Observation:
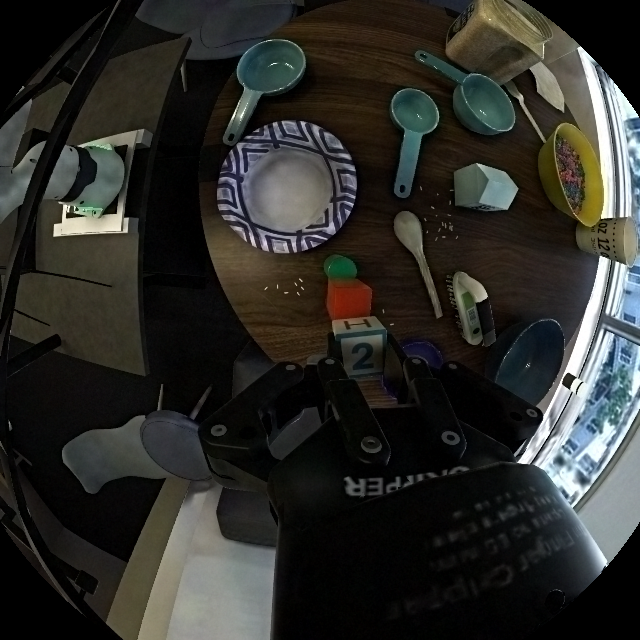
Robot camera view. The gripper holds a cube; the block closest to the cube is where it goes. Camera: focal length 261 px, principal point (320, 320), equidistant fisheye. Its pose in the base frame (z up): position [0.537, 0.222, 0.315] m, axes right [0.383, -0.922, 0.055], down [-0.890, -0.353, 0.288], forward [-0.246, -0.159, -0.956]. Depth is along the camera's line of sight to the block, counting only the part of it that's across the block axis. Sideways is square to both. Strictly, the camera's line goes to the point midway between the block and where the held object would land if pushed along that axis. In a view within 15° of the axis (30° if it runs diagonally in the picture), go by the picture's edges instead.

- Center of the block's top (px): (352, 306)
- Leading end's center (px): (355, 338)
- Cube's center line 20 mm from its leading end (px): (359, 349)
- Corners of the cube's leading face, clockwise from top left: (331, 319), (375, 315), (376, 355), (335, 360)
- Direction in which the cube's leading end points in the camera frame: [-0.02, -0.28, 0.96]
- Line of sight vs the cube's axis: 22°

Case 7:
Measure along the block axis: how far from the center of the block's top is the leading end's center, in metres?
Unclear from this far: probably 0.0160 to 0.0380 m. A closer look would settle it.
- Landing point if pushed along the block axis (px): (349, 326)
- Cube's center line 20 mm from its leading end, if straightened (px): (360, 349)

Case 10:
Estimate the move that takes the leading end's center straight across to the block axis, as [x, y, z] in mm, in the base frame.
[16.2, 4.3, 0.0]

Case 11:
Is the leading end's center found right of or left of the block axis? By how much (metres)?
0.0107 m left

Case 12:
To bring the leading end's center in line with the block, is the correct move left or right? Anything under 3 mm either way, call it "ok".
Right

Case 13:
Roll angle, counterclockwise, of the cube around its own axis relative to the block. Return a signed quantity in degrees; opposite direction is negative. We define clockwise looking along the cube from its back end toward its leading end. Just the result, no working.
8

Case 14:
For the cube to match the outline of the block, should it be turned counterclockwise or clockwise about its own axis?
Clockwise

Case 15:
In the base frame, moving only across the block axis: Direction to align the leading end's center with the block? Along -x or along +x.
+x

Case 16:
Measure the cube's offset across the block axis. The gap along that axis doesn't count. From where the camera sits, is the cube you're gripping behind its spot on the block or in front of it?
Behind

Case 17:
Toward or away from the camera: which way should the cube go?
Toward the camera

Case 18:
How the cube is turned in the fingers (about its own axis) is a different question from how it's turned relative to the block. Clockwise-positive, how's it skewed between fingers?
-8°

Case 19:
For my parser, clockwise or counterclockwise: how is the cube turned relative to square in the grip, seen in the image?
counterclockwise

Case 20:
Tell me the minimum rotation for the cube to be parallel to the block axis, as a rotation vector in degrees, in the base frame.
[2, 0, 0]
